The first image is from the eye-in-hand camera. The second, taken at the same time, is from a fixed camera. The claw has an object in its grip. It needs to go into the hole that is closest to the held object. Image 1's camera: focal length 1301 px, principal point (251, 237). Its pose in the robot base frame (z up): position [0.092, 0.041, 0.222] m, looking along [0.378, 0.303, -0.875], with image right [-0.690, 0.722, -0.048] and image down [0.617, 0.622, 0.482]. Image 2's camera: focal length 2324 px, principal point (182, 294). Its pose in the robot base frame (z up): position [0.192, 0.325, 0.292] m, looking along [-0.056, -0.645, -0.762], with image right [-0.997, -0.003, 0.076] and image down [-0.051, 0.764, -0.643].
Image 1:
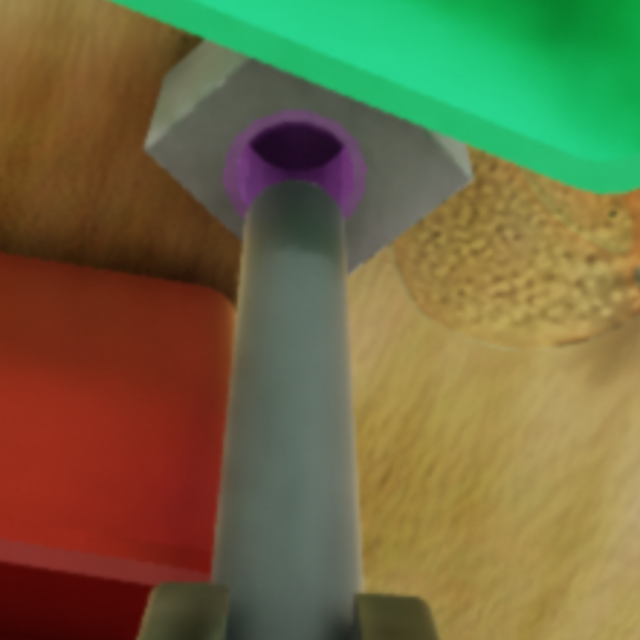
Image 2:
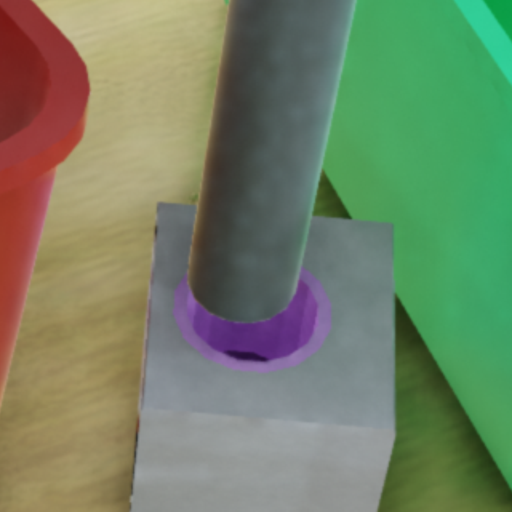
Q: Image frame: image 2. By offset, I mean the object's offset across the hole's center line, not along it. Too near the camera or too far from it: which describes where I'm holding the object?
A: Too near the camera.

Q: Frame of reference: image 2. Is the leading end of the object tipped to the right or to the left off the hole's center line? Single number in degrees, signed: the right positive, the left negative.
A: -1

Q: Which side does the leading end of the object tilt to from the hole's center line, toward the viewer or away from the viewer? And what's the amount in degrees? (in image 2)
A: 1° toward

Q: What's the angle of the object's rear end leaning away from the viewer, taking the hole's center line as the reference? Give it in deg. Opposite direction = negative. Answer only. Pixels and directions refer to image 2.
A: 1

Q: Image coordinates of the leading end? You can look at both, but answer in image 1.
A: (294, 220)

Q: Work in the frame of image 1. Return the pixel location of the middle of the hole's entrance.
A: (295, 176)

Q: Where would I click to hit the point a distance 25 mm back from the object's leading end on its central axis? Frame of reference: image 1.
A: (292, 298)

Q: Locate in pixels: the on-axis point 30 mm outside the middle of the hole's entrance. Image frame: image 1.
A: (291, 267)

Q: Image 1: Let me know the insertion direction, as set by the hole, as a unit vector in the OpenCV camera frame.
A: [0.05, -0.48, 0.87]

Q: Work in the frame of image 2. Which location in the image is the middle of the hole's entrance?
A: (252, 309)

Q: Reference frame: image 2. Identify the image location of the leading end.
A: (240, 287)

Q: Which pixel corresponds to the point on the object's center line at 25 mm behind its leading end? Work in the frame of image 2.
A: (261, 167)

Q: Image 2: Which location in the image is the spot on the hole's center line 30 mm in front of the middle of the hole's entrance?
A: (274, 171)

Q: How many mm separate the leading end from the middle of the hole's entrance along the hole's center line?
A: 8.2 mm

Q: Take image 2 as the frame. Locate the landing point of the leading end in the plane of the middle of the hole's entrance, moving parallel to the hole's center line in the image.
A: (235, 322)

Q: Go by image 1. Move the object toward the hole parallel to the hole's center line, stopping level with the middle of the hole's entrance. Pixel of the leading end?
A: (295, 196)

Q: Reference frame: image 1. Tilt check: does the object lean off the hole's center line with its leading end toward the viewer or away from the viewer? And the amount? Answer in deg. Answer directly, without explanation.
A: 1° away

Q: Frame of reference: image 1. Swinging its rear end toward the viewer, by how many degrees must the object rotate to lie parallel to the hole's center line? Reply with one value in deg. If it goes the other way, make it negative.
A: -1
